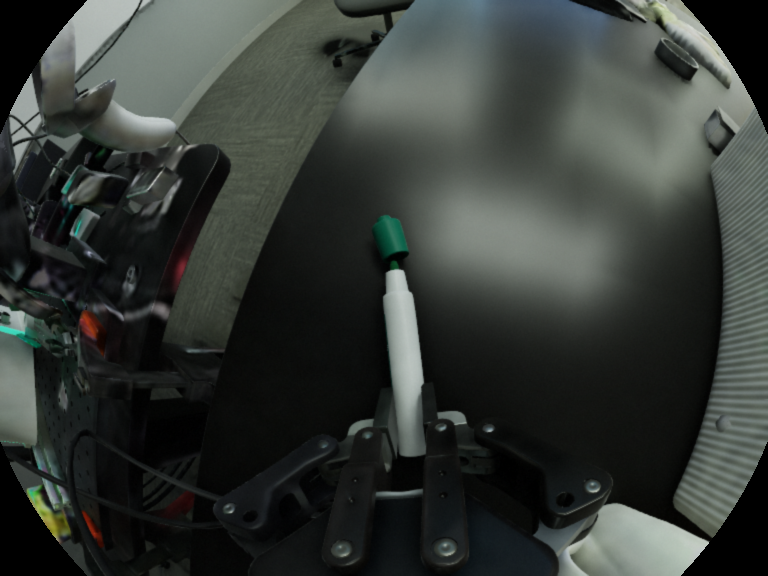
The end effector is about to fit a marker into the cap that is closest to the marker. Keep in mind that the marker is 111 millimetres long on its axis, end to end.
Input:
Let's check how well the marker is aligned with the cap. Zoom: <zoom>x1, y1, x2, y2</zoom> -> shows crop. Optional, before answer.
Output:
<zoom>330, 230, 440, 340</zoom>
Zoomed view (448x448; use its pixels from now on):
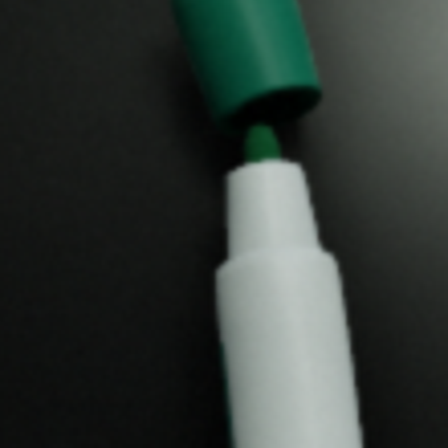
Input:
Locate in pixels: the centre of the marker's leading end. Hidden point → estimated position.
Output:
(259, 128)
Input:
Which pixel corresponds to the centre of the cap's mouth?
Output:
(270, 112)
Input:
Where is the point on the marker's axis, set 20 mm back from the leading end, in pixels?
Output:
(274, 259)
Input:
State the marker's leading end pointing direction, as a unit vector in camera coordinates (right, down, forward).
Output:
[-0.10, -0.95, 0.28]
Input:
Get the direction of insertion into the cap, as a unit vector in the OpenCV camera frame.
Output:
[-0.26, -0.93, 0.27]
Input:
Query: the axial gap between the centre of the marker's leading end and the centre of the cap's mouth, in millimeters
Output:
3
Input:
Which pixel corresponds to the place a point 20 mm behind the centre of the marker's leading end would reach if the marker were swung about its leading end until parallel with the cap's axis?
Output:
(297, 255)
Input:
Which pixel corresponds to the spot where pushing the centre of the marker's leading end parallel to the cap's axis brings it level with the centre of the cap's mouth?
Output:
(254, 112)
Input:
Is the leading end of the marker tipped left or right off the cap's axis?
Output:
Right
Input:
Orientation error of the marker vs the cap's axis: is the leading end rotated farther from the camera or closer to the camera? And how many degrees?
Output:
1.7 deg farther
